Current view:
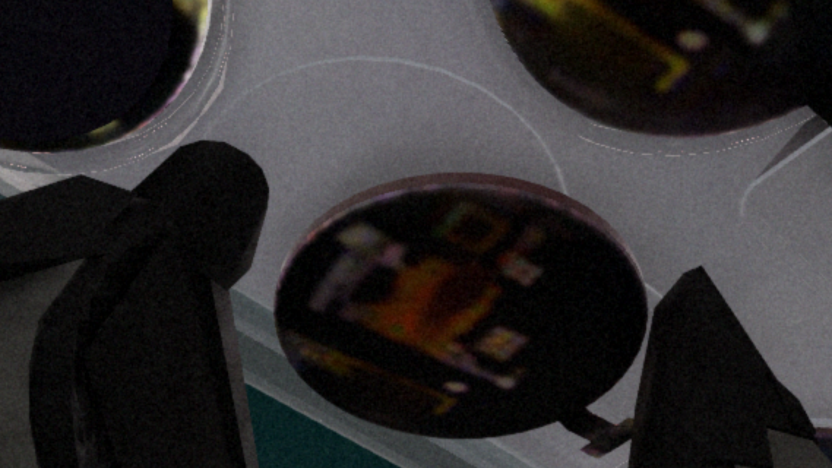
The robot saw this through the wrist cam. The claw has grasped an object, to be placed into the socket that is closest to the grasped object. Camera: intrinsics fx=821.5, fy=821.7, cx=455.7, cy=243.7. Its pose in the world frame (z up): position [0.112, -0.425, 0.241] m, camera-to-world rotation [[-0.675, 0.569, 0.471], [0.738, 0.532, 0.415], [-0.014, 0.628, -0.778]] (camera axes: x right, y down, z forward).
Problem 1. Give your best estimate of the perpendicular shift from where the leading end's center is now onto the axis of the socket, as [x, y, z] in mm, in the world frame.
[2.1, -12.4, 0.0]

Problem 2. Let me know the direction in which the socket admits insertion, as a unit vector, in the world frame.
[0.00, 0.00, -1.00]

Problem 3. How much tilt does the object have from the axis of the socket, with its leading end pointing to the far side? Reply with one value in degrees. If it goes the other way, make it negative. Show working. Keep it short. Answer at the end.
If it were straight, the object would be seen about 44° from end-on
It's seen about 47° from end-on
Its rear end leans 47 - 44 = 3° to the far side, so its leading end points to the near side
So: -3

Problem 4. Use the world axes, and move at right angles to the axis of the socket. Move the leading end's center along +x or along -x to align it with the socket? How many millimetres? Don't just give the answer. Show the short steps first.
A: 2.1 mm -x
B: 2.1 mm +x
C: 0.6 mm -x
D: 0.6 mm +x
Move right ≈ -11.1 mm, along [-0.61, 0.79, 0.00]
Move to the far side ≈ -5.9 mm, along [0.79, 0.61, 0.00]
x: -11.1 × -0.61 + -5.9 × 0.79 = 2.1 mm
So: B

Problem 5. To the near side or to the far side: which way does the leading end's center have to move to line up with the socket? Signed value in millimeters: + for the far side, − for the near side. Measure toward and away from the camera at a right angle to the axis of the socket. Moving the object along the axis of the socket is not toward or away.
-5.9

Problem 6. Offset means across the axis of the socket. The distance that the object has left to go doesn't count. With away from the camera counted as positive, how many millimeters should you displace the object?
-5.9 mm

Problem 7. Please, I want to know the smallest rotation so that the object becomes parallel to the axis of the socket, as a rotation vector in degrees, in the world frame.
[3, -2, 0]
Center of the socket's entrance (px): (378, 238)
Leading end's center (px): (460, 314)
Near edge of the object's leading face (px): (479, 169)
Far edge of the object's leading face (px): (446, 422)
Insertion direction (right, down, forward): [0.01, -0.63, 0.78]
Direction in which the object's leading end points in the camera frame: [0.01, -0.68, 0.74]

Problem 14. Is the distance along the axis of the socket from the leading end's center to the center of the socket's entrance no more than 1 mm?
No
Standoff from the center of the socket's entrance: 6.6 mm
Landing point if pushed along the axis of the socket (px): (461, 279)
